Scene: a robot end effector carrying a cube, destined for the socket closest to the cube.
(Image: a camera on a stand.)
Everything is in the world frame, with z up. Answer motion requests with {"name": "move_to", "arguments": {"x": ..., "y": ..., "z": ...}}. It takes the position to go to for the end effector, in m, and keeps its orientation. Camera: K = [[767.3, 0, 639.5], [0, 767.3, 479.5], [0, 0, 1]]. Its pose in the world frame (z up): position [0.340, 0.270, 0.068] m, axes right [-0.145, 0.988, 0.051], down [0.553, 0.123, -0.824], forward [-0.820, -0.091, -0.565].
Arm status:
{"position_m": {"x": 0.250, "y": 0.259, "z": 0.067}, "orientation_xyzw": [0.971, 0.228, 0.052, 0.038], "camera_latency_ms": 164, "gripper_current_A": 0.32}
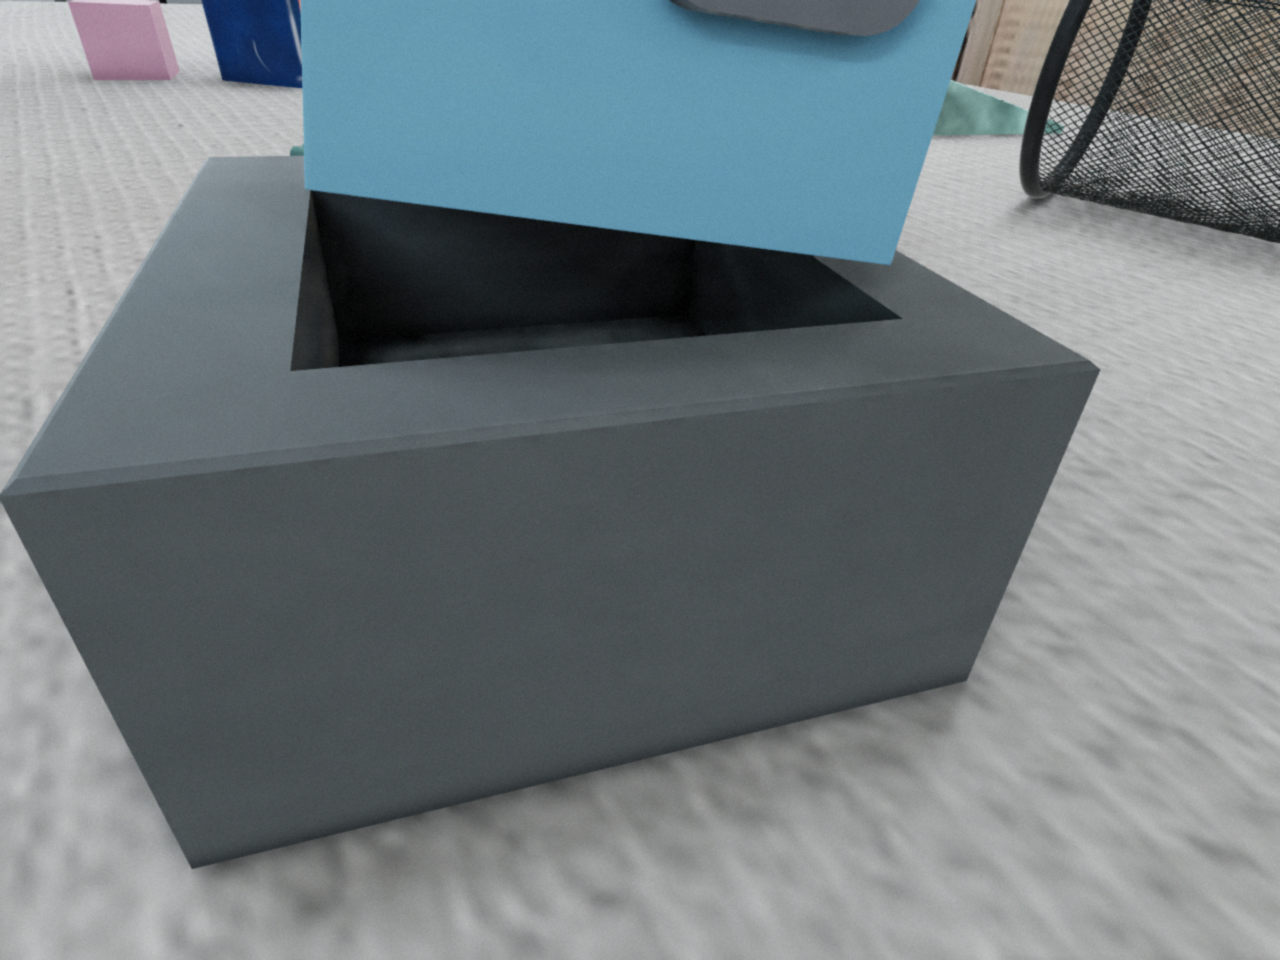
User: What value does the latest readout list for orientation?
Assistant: [0.971, 0.228, 0.052, 0.038]
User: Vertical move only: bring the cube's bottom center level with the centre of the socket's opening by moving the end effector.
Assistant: {"name": "move_to", "arguments": {"x": 0.250, "y": 0.259, "z": 0.061}}
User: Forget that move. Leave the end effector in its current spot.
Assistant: {"name": "move_to", "arguments": {"x": 0.250, "y": 0.259, "z": 0.067}}
